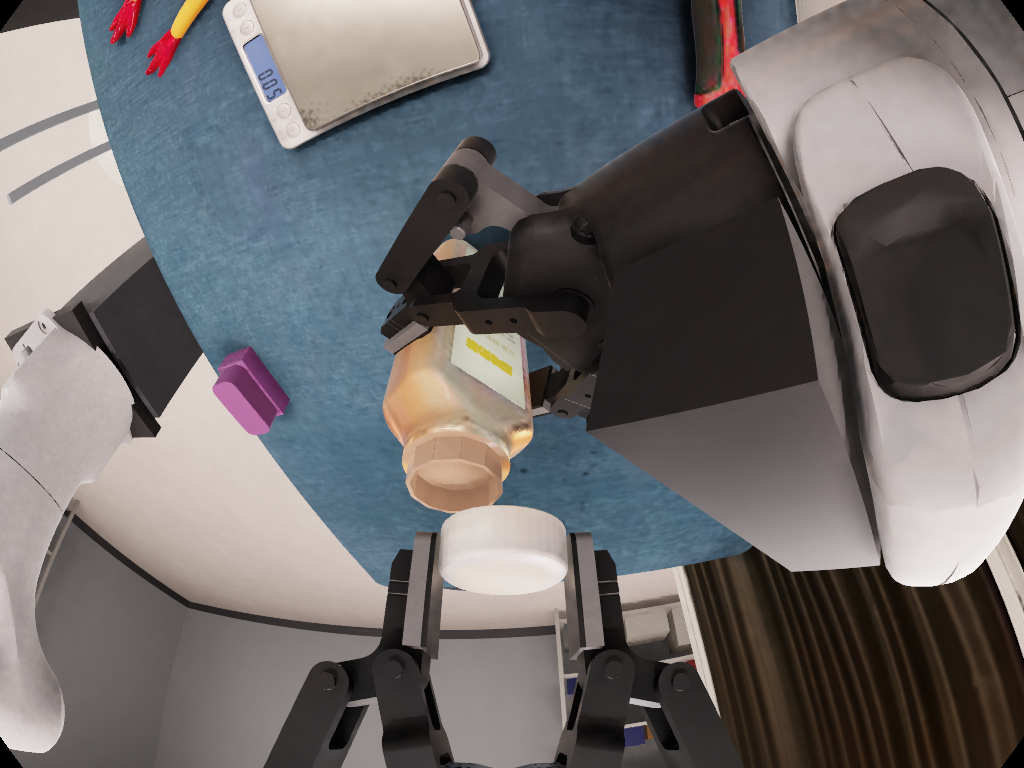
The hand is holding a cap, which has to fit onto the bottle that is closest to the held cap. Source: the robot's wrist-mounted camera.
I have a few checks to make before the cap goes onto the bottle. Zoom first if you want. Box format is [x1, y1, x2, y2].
[370, 360, 690, 680]
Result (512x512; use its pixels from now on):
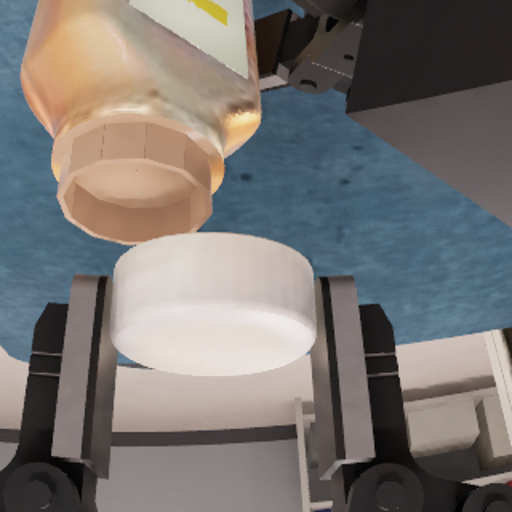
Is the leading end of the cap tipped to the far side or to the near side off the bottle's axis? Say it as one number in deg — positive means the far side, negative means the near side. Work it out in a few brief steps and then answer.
If it were straight, the cap would be seen about 62° from end-on
It's seen about 65° from end-on
Its rear end leans 65 - 62 = 3° to the far side, so its leading end points to the near side
Answer: -3
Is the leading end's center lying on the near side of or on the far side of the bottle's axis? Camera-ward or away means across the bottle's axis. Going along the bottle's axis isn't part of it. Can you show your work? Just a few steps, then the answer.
Leading end at [213, 277], bottle at [134, 206]
Gap along the axis ≈ 20.1 mm
Pushed straight on, it lands at [211, 198]
Its miss has a component of 10.7 px to the near side
Scale that way ≈ 2.48 px/mm
Offset = 10.7 / 2.48 = 4.3 mm
Answer: near side
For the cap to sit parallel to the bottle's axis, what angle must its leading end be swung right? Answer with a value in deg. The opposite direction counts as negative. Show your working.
Leading end at [213, 277]
10 mm back along its center line: [213, 322]
If it were straight, that would be at [213, 321]
The difference has a component of 0.5 px left
At about 5.08 px/mm, that's 0.5 / 5.08 = 0.1 mm
Its rear end leans asin(0.1 / 10) = 1° that way, so its leading end points right
Answer: -1
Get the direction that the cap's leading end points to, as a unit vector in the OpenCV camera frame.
[-0.01, -0.70, 0.71]
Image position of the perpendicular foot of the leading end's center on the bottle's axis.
[129, 284]
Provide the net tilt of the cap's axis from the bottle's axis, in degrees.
3
